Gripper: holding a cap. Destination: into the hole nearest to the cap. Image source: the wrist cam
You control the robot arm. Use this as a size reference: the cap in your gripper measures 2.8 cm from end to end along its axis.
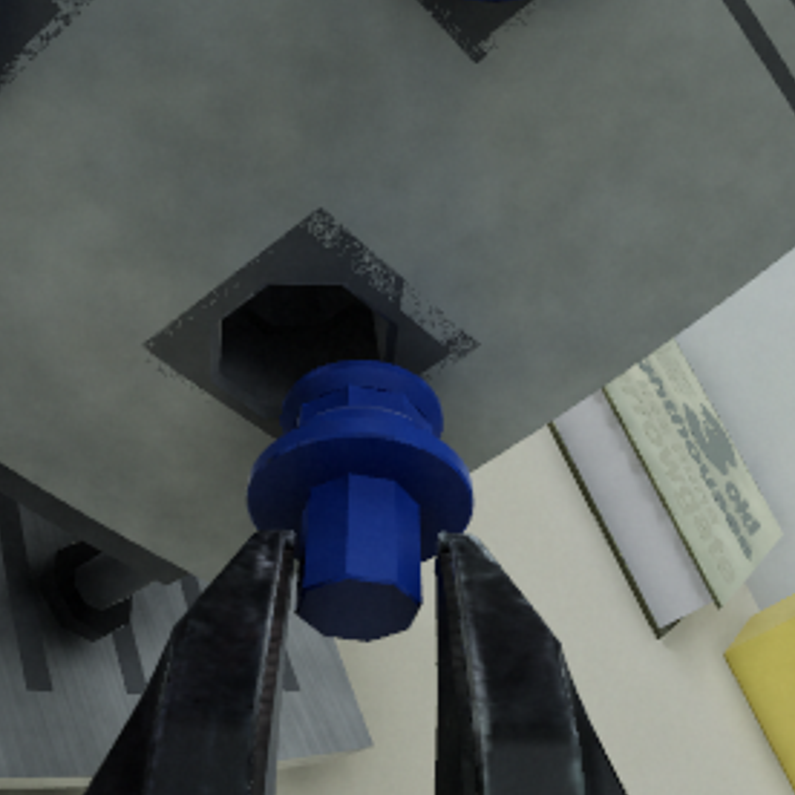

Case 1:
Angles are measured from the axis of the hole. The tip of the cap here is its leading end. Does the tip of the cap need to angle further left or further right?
Further left
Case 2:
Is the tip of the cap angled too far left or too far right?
Too far right
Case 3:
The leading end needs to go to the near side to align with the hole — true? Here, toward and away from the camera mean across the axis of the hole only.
yes
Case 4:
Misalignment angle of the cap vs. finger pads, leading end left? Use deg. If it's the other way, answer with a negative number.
0
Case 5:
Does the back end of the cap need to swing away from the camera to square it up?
Yes
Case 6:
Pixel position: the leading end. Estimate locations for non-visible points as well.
[362, 406]
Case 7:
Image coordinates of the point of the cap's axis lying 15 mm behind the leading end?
[360, 507]
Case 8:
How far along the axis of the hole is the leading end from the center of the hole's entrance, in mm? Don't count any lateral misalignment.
3 mm
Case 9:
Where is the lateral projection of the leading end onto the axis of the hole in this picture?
[303, 374]
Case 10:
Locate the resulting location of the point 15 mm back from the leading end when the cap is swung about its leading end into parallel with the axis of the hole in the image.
[377, 509]
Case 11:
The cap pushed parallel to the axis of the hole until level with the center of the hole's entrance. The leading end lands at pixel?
[359, 386]
